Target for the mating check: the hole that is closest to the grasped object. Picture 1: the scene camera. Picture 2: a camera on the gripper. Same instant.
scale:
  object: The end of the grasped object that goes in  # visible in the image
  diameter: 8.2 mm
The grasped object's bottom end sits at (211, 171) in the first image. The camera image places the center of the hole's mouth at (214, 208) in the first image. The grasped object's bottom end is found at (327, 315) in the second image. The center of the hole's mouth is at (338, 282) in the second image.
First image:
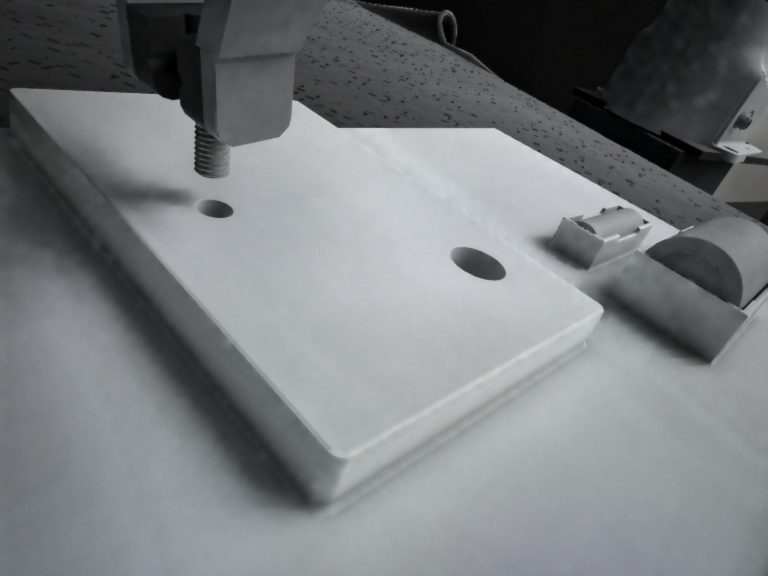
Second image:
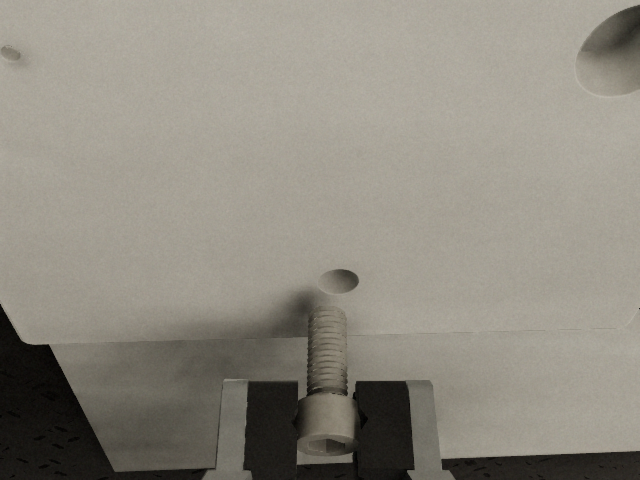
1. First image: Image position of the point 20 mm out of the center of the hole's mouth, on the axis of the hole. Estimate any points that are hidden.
(226, 131)
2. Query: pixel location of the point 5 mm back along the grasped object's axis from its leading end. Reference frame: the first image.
(212, 152)
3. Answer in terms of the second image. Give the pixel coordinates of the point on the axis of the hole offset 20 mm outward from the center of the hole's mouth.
(345, 361)
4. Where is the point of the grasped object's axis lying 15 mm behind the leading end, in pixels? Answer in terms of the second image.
(327, 380)
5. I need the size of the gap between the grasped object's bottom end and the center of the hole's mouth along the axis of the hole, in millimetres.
8.5 mm
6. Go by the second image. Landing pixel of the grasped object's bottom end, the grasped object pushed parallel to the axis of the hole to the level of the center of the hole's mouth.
(325, 283)
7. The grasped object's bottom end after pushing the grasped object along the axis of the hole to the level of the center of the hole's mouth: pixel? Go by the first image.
(207, 202)
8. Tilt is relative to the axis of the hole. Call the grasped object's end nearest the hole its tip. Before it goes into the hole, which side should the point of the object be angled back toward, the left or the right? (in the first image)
It should be angled back toward the left.
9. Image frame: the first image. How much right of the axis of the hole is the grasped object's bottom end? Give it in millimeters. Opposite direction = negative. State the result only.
-1.9
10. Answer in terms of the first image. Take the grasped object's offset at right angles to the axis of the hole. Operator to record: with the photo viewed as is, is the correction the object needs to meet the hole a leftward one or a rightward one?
Rightward
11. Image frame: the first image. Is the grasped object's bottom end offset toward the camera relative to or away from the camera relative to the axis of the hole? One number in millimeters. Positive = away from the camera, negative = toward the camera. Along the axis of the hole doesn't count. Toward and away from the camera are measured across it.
2.2
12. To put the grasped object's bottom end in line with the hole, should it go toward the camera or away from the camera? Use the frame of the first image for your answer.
Toward
